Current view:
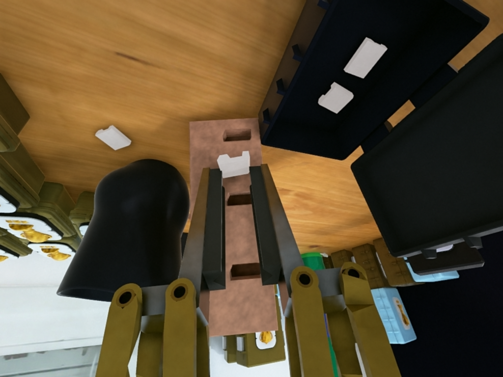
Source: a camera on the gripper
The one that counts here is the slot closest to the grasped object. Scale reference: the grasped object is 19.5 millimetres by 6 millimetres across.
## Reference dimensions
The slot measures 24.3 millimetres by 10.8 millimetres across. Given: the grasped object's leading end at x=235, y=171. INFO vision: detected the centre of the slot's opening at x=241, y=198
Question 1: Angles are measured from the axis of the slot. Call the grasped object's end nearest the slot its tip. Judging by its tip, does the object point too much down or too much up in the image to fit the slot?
down

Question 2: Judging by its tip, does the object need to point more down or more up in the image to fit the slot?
up

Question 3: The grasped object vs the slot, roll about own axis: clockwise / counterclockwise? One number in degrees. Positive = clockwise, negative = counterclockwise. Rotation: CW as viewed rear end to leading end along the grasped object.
-7

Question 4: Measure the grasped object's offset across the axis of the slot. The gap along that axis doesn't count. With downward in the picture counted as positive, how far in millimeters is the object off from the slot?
-14.8 mm

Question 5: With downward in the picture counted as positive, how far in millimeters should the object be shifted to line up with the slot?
+14.8 mm

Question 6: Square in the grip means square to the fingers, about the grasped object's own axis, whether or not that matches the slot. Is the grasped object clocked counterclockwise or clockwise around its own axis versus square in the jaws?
counterclockwise

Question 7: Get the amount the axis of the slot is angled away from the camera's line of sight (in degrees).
10

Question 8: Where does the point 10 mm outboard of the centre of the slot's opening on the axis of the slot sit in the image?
x=240, y=195

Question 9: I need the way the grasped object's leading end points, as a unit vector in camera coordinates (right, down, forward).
[-0.01, 0.31, 0.95]

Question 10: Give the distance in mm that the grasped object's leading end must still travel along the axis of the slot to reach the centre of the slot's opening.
Hard to tell from nearly end-on: roughly 11 to 28 mm. A look from the side would settle it.

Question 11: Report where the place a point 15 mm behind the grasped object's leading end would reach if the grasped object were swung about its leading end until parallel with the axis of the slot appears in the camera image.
x=234, y=164

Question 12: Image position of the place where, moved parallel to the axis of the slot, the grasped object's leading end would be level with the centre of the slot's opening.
x=237, y=179
